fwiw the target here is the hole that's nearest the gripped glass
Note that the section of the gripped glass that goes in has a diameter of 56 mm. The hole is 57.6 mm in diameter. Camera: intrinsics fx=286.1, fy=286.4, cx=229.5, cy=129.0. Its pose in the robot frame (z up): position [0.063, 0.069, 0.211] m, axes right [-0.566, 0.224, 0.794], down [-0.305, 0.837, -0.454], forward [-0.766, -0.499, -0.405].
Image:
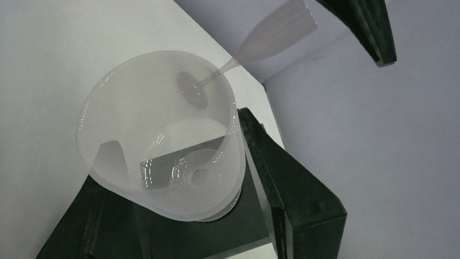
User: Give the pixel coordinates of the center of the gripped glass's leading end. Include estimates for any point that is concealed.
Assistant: (205, 184)

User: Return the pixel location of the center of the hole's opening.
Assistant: (207, 187)

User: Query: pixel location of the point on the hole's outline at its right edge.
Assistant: (242, 185)

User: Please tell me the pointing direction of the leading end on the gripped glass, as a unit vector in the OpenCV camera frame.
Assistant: [0.11, 0.43, 0.90]

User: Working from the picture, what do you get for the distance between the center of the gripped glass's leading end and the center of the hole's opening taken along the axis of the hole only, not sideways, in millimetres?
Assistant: 17

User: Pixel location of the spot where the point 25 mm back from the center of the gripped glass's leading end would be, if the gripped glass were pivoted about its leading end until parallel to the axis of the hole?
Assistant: (198, 173)

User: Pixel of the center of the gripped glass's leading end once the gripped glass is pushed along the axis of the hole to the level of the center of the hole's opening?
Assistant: (210, 190)

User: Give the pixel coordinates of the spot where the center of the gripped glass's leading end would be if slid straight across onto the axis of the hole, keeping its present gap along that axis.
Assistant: (203, 180)

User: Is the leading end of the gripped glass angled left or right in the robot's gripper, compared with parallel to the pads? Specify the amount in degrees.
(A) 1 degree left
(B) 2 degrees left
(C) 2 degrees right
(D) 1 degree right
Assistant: C

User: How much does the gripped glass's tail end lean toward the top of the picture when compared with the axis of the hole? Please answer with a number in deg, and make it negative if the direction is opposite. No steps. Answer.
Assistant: -3

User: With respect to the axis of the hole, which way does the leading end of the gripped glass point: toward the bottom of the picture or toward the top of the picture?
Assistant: up

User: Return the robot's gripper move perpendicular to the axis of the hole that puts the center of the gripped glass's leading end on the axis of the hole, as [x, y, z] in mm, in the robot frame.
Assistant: [0.6, -3.4, -1.1]

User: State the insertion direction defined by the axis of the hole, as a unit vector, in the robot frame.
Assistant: [-0.89, 0.00, -0.46]

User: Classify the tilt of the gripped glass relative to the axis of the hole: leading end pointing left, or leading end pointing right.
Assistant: left

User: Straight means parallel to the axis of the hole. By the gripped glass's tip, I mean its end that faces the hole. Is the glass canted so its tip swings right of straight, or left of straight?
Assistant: Left

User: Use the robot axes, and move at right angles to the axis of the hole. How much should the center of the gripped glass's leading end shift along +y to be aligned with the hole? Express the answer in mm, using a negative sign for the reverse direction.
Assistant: -3

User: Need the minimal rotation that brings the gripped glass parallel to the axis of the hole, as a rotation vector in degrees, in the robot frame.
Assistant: [2, 1, -3]

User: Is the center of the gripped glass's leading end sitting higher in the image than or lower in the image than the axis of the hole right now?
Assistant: lower
